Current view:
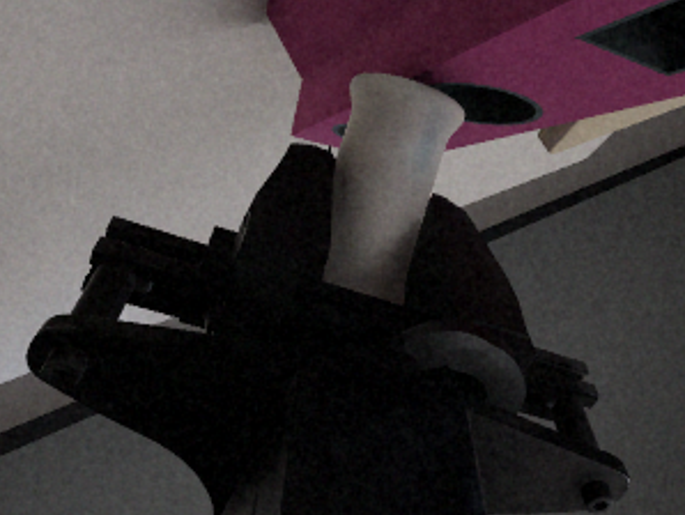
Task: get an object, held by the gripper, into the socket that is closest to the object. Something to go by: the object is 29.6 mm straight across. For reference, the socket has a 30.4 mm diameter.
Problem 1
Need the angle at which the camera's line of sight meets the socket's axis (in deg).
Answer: 73 degrees
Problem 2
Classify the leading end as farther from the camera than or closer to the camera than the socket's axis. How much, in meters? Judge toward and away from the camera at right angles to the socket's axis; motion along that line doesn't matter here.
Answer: closer, 0.0069 m
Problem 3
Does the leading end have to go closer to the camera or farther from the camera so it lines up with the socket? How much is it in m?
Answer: farther, 0.0069 m
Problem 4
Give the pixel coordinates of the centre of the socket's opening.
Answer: (477, 105)
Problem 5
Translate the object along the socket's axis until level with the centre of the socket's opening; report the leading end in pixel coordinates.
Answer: (410, 86)
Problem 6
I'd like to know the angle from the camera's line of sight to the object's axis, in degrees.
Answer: 73 degrees
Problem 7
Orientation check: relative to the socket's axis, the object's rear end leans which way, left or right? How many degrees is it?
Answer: left, 7 degrees
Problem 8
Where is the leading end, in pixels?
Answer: (408, 97)
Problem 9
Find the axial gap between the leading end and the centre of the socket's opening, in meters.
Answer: 0.0028 m
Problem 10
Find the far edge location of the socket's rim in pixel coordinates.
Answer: (472, 121)
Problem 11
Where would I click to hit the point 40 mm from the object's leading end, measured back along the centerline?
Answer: (359, 251)
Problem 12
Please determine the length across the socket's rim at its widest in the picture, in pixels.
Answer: 117 px
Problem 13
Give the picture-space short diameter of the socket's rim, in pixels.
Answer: 35 px
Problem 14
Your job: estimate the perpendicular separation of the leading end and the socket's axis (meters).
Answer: 0.0190 m
